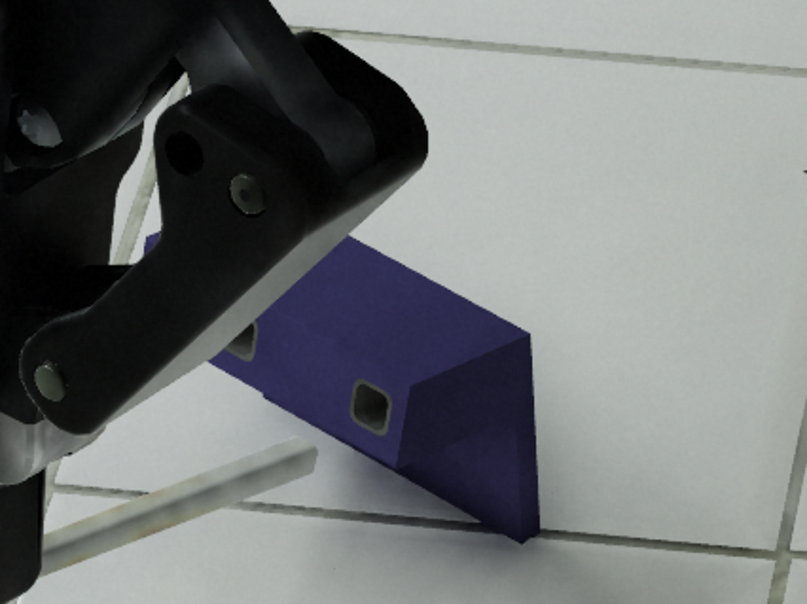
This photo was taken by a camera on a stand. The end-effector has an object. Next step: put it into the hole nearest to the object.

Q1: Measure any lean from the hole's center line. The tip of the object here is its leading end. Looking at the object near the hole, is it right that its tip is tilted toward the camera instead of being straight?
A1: No
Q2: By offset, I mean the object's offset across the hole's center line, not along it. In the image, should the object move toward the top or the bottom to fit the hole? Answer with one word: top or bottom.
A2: top
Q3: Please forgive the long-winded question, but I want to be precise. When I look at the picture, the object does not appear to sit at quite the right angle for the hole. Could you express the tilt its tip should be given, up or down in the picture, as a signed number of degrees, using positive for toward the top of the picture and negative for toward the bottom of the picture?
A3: +2°
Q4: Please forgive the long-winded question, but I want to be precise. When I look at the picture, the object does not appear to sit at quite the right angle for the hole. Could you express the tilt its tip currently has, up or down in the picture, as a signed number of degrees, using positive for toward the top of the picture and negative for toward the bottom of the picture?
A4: -2°
